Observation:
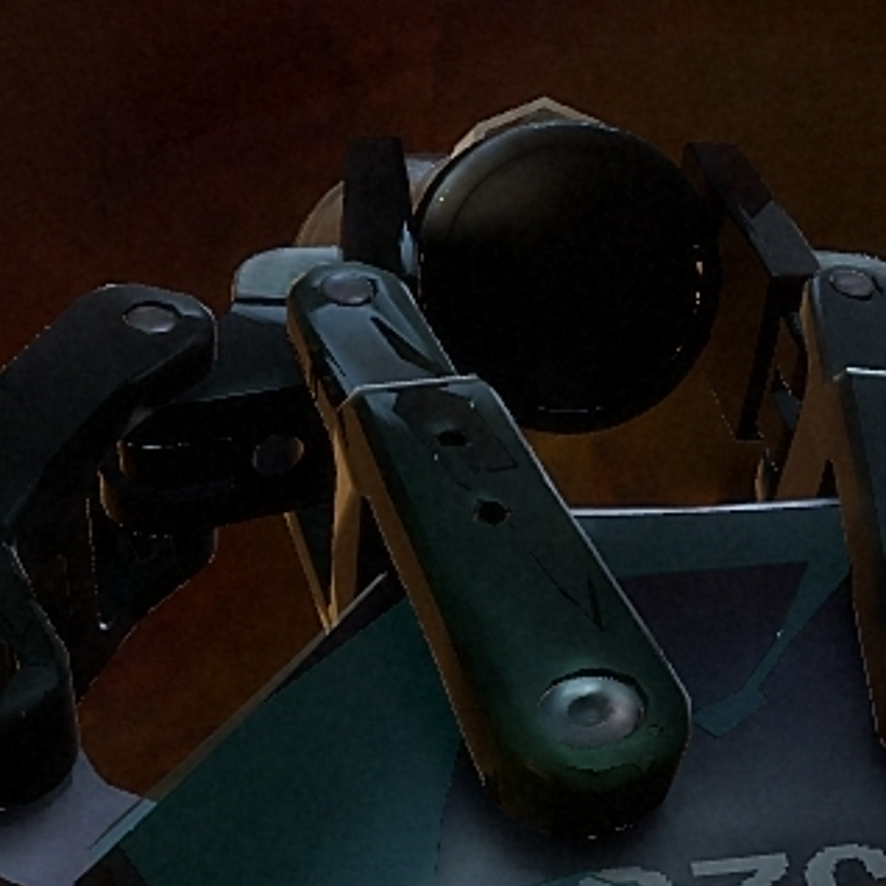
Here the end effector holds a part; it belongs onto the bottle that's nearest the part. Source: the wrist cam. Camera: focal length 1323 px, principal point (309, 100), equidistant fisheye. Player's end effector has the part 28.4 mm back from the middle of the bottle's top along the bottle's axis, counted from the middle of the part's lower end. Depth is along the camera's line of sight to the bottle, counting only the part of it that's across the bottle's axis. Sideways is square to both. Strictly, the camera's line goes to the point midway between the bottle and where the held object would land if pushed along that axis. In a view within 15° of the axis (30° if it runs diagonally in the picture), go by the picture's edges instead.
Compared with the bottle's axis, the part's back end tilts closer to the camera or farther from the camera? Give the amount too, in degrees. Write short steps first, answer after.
Leading end at (543, 265)
10 mm back along its center line: (560, 272)
If it were straight, that would be at (570, 250)
The difference has a component of 18.9 px closer to the camera
At about 7.98 px/mm, that's 18.9 / 7.98 = 2.4 mm
Its back end leans asin(2.4 / 10) = 14° that way, so its leading end points farther from the camera
So: closer, 14°
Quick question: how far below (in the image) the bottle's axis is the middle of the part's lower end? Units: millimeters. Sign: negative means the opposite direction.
7.8
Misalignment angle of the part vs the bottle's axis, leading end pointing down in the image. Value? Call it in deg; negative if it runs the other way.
-9
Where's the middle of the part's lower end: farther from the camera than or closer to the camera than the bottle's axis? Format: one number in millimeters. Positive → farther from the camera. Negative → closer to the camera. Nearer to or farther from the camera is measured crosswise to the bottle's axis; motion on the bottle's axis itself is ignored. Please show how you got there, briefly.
Leading end at (543, 265), bottle at (550, 193)
Gap along the axis ≈ 28.4 mm
Pushed straight on, it lands at (480, 299)
Its miss has a component of 114.6 px closer to the camera
Scale that way ≈ 6.42 px/mm
Offset = 114.6 / 6.42 = 17.9 mm
So: -17.9
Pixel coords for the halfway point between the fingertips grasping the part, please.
(533, 207)
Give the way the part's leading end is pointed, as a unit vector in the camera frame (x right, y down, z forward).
[-0.02, 0.04, 1.00]
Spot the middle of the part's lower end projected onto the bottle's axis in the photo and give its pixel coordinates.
(620, 144)
